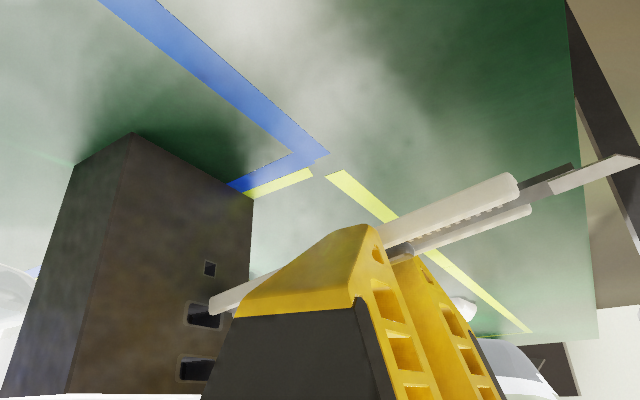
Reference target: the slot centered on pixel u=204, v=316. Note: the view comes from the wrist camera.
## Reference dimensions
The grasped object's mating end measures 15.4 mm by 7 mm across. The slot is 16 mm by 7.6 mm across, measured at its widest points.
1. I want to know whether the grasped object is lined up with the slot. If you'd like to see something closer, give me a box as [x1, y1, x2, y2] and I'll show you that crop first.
[170, 240, 280, 350]
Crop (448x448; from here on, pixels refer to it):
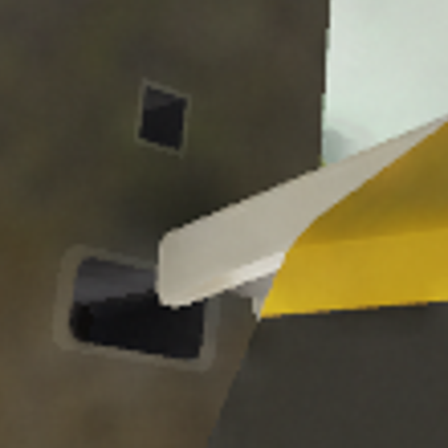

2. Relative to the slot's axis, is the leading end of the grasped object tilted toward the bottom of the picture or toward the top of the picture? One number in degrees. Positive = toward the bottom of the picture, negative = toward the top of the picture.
7

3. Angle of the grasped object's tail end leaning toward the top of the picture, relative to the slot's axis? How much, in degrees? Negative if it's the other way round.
7

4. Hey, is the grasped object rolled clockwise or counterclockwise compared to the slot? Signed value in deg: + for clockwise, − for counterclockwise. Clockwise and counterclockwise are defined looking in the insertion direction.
1

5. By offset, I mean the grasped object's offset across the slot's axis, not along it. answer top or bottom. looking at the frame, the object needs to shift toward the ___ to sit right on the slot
bottom

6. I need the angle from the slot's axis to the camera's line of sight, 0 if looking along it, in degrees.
42°

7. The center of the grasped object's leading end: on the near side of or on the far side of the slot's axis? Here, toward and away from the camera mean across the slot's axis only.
Far side

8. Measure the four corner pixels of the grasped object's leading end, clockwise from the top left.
(153, 233), (276, 261), (275, 330), (148, 306)

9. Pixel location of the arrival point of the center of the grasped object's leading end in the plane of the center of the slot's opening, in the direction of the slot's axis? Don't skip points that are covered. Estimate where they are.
(200, 285)

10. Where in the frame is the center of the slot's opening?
(141, 310)

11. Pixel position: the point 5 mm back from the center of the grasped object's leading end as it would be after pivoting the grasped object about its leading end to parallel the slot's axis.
(252, 275)

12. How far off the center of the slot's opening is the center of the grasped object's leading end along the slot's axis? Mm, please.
2.1 mm

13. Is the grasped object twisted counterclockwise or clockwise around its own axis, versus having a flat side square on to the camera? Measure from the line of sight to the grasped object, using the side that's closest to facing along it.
Clockwise

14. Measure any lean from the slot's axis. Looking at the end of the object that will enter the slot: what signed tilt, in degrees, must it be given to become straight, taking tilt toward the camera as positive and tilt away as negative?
3°

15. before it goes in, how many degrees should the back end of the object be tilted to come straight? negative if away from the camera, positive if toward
-3°

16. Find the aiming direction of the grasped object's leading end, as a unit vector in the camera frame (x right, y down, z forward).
[-0.77, 0.39, 0.50]

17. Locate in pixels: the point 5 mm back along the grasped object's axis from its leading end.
(249, 269)

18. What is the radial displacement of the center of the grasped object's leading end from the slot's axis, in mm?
7.9 mm
